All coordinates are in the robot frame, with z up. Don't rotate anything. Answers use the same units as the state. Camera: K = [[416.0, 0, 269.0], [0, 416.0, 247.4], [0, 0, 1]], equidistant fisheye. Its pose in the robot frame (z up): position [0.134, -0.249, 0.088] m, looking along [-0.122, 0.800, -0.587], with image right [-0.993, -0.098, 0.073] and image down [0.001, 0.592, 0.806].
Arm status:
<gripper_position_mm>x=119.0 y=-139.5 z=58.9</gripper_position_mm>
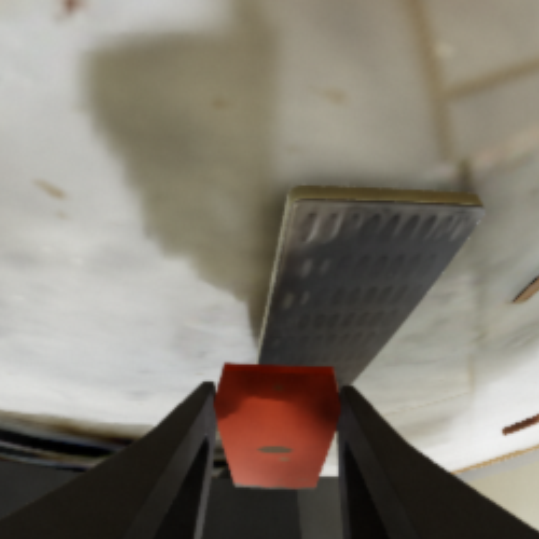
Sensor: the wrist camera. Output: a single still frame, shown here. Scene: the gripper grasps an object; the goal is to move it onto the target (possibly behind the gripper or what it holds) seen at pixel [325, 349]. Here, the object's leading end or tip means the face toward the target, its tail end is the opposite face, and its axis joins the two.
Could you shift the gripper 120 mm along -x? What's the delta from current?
x=-120.0 y=0.0 z=0.0
